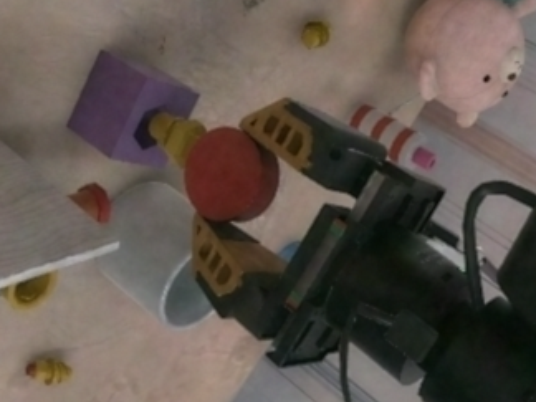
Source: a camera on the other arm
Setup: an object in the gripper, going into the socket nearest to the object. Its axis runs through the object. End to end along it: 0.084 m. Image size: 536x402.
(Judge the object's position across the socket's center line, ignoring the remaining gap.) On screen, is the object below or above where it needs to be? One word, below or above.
above
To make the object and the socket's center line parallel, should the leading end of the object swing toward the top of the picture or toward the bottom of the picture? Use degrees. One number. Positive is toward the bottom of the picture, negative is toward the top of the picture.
1
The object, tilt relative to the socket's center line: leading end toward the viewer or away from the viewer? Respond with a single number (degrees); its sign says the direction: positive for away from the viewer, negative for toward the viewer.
-1
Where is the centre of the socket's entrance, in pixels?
(153, 127)
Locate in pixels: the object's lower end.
(158, 123)
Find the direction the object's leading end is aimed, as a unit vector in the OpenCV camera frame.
[-0.64, -0.57, 0.51]
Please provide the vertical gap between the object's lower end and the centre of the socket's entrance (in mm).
2 mm
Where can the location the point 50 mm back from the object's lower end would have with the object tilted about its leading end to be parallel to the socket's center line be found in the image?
(219, 164)
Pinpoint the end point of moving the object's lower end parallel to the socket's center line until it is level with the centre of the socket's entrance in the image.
(156, 122)
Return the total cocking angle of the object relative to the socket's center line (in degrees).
1 degree
